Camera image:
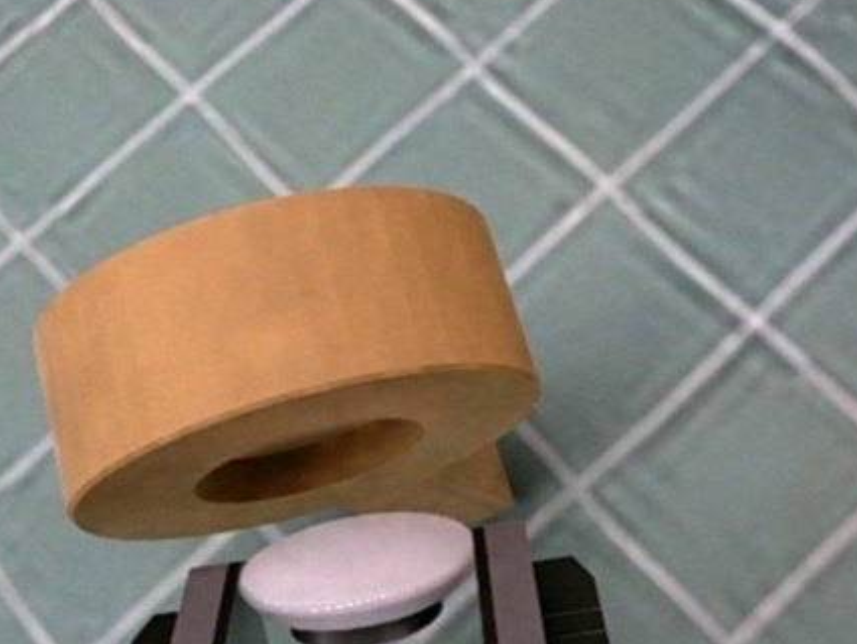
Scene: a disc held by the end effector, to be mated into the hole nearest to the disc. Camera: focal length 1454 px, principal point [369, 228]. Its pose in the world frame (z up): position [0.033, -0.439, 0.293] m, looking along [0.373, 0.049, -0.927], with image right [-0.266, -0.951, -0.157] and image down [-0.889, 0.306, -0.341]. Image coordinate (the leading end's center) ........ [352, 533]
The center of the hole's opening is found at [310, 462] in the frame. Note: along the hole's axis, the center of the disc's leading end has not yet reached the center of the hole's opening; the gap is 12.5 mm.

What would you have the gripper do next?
Tilt the disc's rear end 5° right and 30° towards the camera, pivoting on its leading end. Shift the disc 2.8 mm left and 10.8 mm away from the camera. Then slide it straight in.

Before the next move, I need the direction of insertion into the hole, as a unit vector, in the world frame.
[1.00, 0.00, 0.00]

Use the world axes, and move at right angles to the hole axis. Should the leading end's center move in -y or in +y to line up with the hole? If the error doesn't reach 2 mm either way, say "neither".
+y

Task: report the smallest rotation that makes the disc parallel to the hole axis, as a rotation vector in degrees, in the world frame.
[0, 29, 9]

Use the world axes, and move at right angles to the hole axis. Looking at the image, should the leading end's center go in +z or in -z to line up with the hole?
-z

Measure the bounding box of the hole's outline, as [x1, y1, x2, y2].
[193, 418, 424, 503]

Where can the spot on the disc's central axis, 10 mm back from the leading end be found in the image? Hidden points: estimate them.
[365, 609]

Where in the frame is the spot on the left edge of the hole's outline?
[195, 495]

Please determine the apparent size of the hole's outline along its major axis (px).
240 px

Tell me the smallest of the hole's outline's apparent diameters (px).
57 px

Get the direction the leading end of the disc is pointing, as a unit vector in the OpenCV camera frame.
[-0.17, -0.98, -0.13]

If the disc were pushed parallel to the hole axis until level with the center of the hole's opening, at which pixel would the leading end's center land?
[326, 437]
